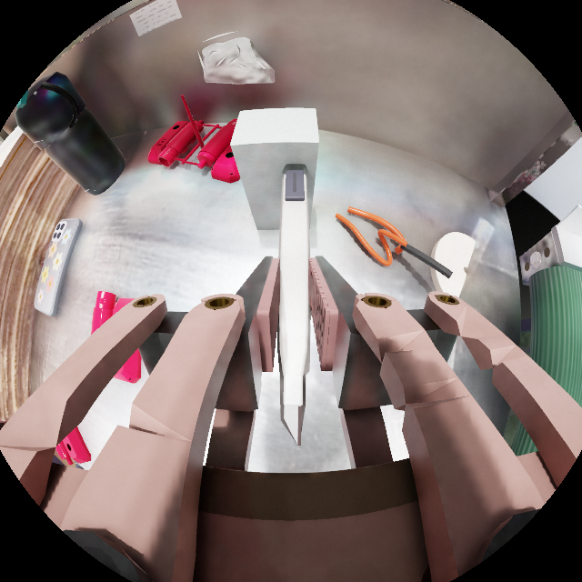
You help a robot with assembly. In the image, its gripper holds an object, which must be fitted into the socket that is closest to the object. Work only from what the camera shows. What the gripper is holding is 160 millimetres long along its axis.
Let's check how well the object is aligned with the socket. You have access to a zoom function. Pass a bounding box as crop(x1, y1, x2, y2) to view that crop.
crop(230, 140, 350, 260)
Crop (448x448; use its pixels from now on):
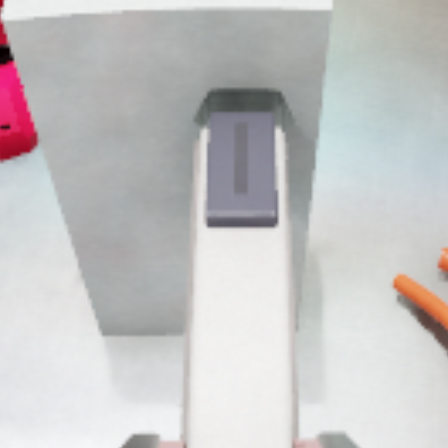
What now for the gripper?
Tilt the object's back end 8 degrees away from the camera, pivoting on its leading end. Then slide it straight in.
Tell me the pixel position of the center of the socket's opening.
x=243, y=109
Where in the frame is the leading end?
x=240, y=128
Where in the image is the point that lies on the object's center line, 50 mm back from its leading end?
x=238, y=339
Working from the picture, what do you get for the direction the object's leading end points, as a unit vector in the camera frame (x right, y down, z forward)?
[0.01, -0.93, 0.37]
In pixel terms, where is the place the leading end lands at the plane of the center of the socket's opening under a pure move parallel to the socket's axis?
x=240, y=110
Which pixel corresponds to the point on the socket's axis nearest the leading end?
x=243, y=127
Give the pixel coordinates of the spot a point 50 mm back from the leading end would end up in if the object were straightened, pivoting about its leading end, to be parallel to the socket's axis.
x=237, y=364
